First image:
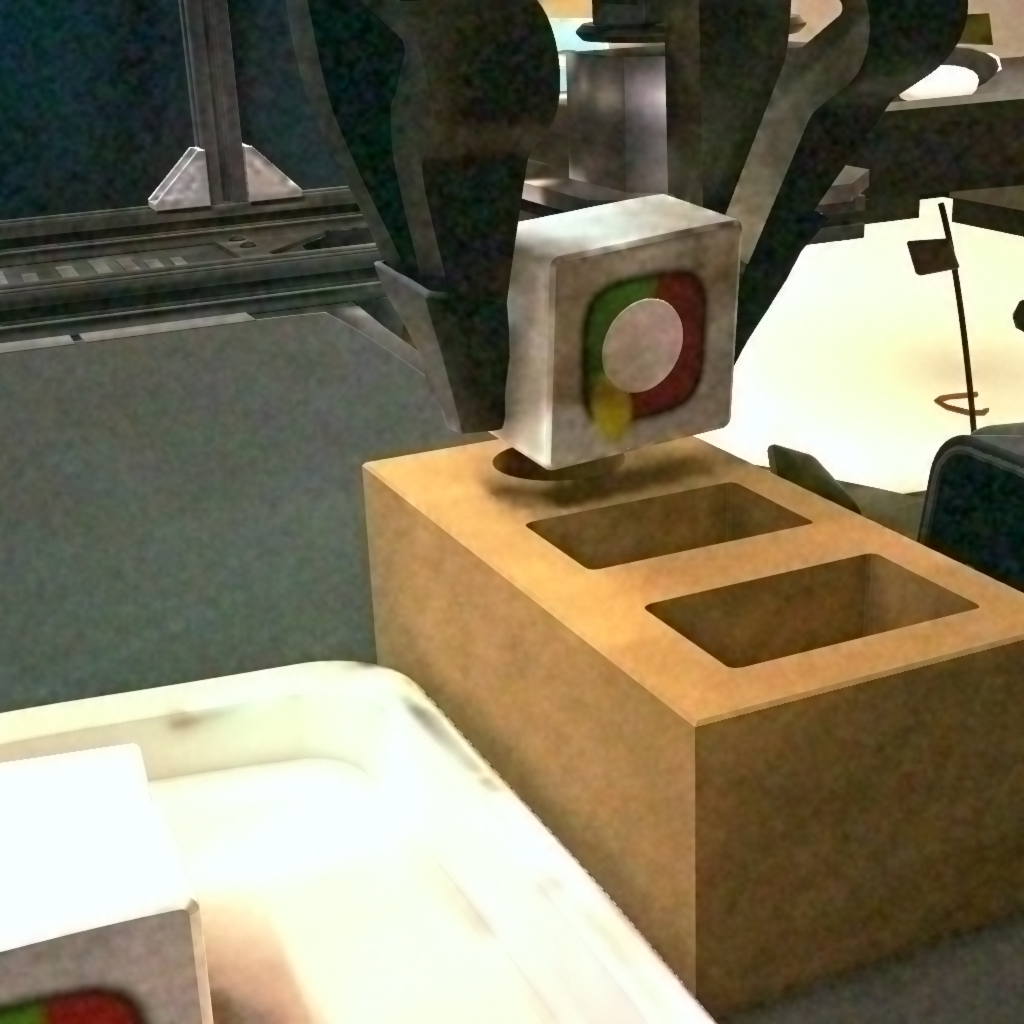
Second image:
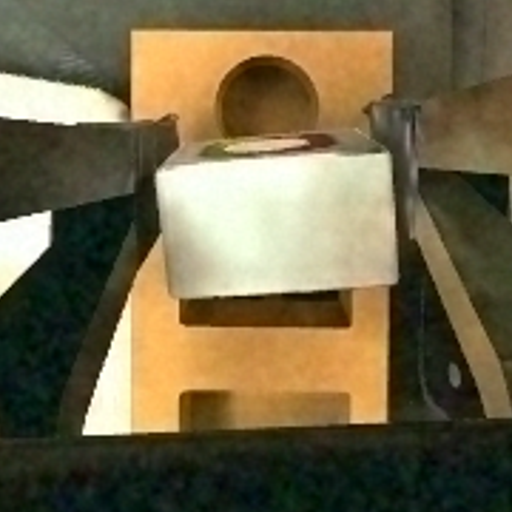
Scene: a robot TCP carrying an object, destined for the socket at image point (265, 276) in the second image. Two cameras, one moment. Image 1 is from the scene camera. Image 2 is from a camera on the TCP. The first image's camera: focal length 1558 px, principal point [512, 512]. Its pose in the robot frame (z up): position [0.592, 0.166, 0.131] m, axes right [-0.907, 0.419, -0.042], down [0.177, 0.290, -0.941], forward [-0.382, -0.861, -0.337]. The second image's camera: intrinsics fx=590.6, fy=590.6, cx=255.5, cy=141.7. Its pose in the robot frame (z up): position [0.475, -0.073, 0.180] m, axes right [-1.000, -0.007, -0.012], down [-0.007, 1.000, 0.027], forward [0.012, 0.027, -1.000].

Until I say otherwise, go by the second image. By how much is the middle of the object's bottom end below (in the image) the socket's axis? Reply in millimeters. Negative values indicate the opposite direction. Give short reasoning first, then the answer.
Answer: Leading end at [273, 182], socket at [265, 276]
Gap along the axis ≈ 9.6 mm
Pushed straight in, it lands at [272, 178]
Its miss has a component of 97.3 px toward the top of the picture
Scale that way ≈ 4.29 px/mm
Offset = 97.3 / 4.29 = 22.7 mm
Final answer: -22.7
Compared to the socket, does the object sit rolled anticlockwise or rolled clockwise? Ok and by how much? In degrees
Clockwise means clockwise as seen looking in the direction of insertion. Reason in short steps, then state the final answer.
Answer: Across its leading end, its midline runs from [187, 190] to [360, 175]
Matched to the socket, that would run from [186, 181] to [360, 183]
So it's rolled about 5° anticlockwise
Final answer: 5° anticlockwise
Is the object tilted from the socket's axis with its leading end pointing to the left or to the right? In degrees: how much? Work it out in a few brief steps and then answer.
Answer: Leading end at [273, 182]
30 mm back along its center line: [274, 217]
If it were straight, that would be at [276, 200]
The difference has a component of 2.4 px to the left
At about 6.06 px/mm, that's 2.4 / 6.06 = 0.4 mm
Its tail end leans asin(0.4 / 30) = 1° that way, so its leading end points to the right
Final answer: 1° right
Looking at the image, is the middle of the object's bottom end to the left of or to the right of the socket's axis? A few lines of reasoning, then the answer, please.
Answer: Leading end at [273, 182], socket at [265, 276]
Gap along the axis ≈ 9.6 mm
Pushed straight in, it lands at [272, 178]
Its miss has a component of 6.9 px to the right
Scale that way ≈ 4.31 px/mm
Offset = 6.9 / 4.31 = 1.6 mm
Final answer: Right
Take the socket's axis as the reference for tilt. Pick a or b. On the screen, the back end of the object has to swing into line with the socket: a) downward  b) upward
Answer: b
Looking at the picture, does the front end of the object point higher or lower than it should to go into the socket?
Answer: higher
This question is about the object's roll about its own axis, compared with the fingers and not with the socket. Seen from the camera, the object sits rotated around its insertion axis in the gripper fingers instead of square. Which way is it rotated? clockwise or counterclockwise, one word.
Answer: counterclockwise
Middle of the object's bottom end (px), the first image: [607, 430]
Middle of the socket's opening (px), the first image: [667, 523]
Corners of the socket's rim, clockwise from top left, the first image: [521, 523], [733, 481], [815, 522], [590, 571]
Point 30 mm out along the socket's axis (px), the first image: [665, 340]
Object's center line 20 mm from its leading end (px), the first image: [609, 318]
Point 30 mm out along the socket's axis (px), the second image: [266, 317]
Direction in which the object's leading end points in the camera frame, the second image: [0.02, -0.13, 0.99]
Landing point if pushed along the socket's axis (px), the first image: [608, 482]
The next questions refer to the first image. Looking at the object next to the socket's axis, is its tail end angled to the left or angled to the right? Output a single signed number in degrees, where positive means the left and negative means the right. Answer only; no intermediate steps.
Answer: -2
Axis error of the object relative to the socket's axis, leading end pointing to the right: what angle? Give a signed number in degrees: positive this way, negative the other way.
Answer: -2
